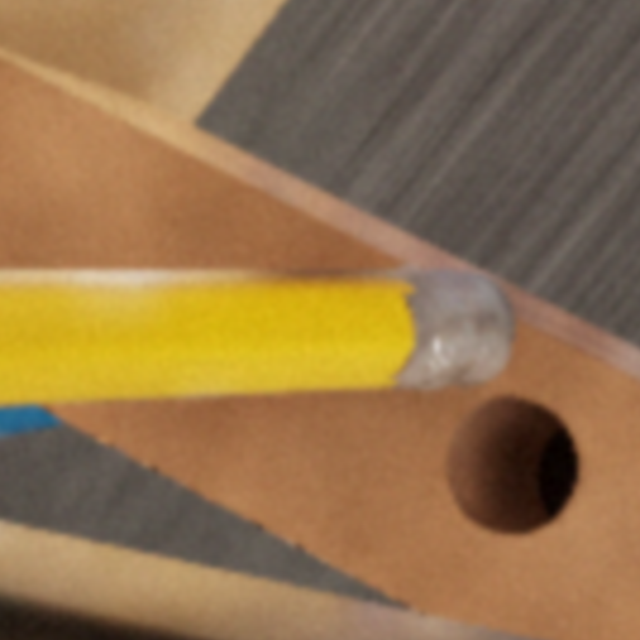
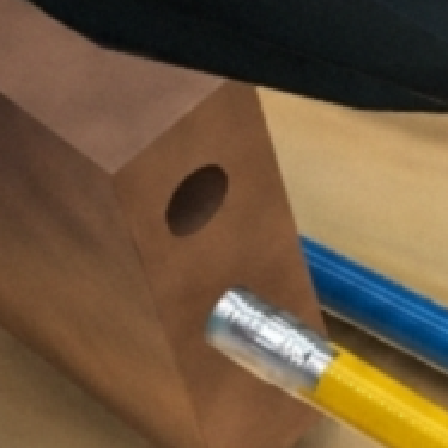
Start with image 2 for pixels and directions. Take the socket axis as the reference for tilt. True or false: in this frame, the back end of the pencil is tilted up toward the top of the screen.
True
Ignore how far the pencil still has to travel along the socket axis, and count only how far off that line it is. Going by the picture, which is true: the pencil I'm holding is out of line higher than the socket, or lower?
lower
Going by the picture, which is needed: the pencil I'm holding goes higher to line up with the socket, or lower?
higher
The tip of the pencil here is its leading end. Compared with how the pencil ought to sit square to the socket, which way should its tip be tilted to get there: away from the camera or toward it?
Away from the camera
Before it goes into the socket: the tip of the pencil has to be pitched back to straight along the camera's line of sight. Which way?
Away from the lens
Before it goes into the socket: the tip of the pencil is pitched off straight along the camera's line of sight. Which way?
Toward the lens
